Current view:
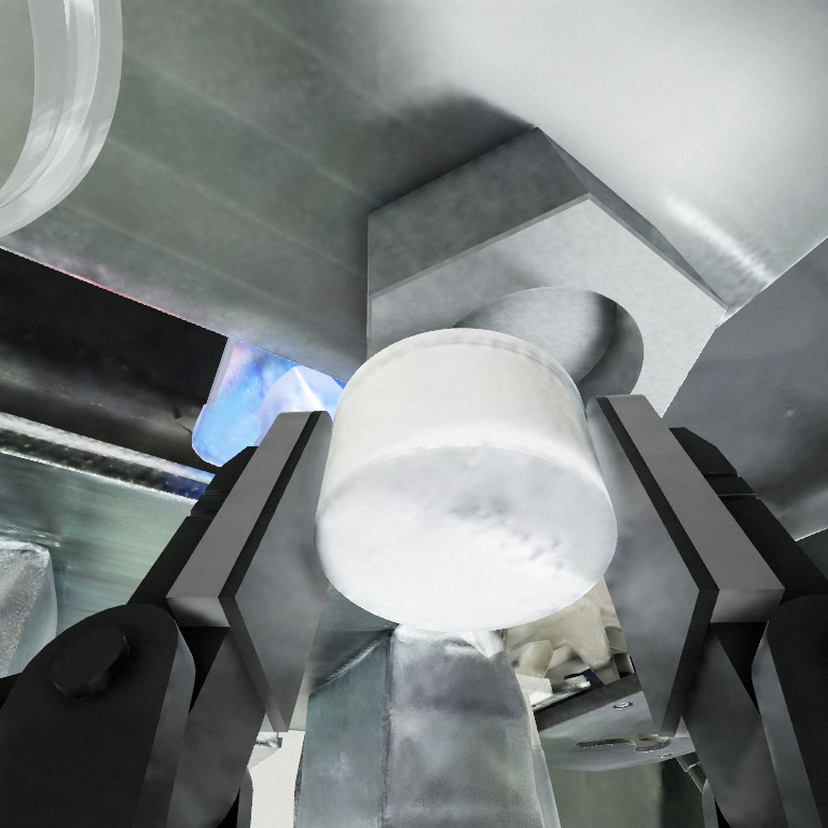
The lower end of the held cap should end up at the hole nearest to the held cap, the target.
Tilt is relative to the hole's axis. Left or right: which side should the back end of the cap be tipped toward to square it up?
Right

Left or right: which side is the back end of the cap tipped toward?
Left

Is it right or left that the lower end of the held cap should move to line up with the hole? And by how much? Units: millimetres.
14.6 mm right

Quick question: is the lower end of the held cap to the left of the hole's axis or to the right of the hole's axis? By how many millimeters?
14.6 mm left

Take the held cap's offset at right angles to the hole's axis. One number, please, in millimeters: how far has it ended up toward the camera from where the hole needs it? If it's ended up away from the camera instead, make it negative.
+6.6 mm

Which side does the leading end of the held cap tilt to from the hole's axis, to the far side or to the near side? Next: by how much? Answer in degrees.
8° to the far side
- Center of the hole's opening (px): (530, 384)
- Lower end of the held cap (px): (457, 437)
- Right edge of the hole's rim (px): (644, 354)
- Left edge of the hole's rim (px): (423, 411)
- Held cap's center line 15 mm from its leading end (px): (460, 507)
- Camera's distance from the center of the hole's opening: 9.7 cm
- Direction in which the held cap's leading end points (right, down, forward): [0.04, -0.62, 0.78]
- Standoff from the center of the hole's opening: 14.4 mm
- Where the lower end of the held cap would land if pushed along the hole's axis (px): (447, 379)
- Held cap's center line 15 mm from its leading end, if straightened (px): (470, 514)
